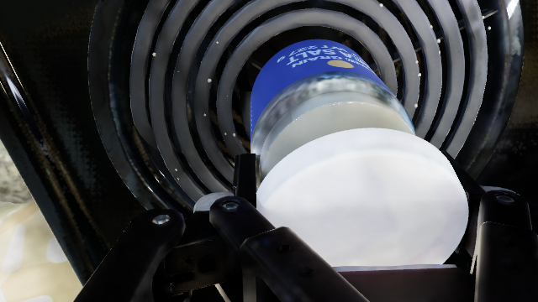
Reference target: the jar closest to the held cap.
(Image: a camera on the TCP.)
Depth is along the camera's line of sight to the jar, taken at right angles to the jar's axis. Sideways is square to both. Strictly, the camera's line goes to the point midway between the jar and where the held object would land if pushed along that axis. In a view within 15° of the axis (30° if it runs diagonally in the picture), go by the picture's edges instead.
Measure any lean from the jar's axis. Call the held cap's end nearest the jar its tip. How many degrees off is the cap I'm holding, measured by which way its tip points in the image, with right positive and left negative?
4°

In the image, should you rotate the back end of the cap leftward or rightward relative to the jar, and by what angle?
Rightward, 4°

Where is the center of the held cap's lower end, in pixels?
(353, 211)

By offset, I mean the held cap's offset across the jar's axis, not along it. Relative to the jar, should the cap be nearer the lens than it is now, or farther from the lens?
Nearer

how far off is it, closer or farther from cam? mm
farther, 2.7 mm

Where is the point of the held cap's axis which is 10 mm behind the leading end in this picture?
(359, 234)

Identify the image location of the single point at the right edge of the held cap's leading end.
(456, 179)

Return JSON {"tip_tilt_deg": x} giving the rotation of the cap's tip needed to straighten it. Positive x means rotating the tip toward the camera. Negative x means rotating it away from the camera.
{"tip_tilt_deg": -10}

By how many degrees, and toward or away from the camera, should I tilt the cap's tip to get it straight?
10 degrees, away from the camera.

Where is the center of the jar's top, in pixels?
(341, 179)

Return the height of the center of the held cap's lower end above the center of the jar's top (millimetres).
16.9

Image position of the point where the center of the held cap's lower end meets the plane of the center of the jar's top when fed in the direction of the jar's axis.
(342, 185)
